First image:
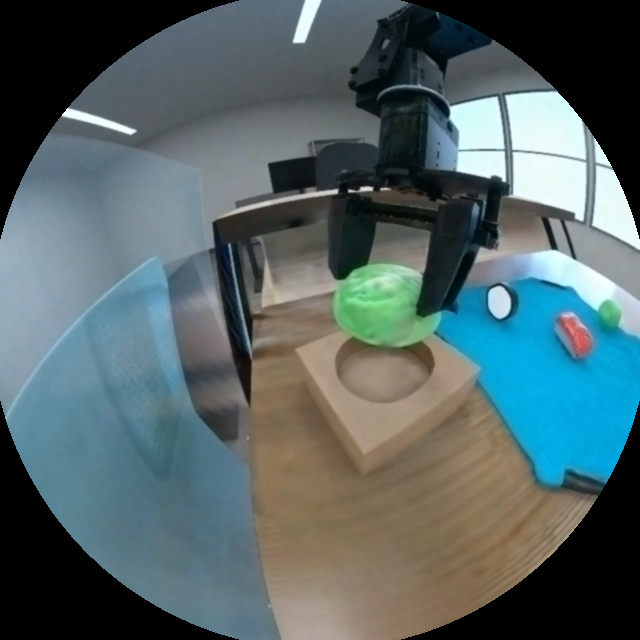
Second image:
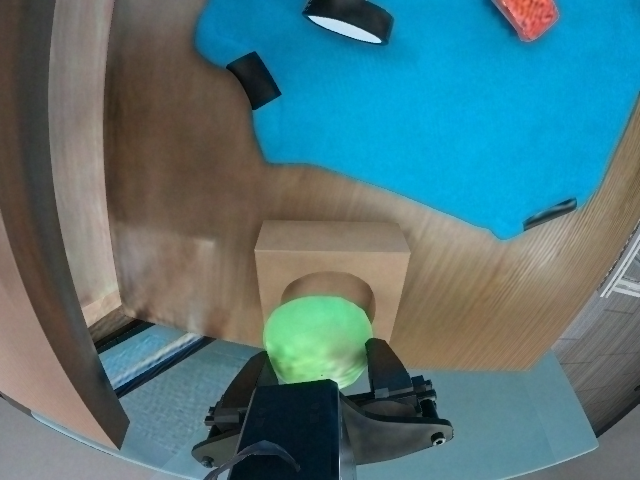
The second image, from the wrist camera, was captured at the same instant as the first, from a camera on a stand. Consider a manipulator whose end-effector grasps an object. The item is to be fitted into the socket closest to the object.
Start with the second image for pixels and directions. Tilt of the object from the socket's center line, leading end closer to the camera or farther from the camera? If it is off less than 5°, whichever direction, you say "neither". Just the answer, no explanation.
farther
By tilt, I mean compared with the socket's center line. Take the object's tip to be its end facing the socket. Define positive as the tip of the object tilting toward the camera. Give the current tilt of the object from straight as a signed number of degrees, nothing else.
-6.2
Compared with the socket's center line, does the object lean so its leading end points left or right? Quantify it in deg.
1.7° left
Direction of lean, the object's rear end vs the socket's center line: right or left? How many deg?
1.7° right
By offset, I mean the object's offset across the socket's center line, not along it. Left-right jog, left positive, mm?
-6 mm
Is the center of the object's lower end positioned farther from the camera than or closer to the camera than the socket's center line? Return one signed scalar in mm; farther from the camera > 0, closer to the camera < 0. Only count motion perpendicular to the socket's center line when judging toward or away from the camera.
-6
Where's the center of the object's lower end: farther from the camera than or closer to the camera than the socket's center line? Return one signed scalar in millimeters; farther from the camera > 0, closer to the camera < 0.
-6
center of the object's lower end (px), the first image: [386, 314]
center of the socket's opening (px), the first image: [384, 359]
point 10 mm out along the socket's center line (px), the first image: [384, 347]
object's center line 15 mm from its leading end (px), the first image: [389, 290]
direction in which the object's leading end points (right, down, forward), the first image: [0.03, 0.85, 0.53]
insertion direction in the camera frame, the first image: [0.14, 0.82, 0.55]
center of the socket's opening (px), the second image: [328, 310]
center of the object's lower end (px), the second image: [319, 339]
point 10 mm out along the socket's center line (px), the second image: [329, 321]
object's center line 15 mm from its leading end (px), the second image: [319, 358]
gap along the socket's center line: 29 mm
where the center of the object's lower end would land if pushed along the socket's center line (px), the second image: [319, 304]
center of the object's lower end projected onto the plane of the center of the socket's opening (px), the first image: [385, 350]
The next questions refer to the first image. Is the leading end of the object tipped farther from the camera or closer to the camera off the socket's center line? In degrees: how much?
2.9° closer
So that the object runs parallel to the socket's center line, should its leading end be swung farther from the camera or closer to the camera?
farther
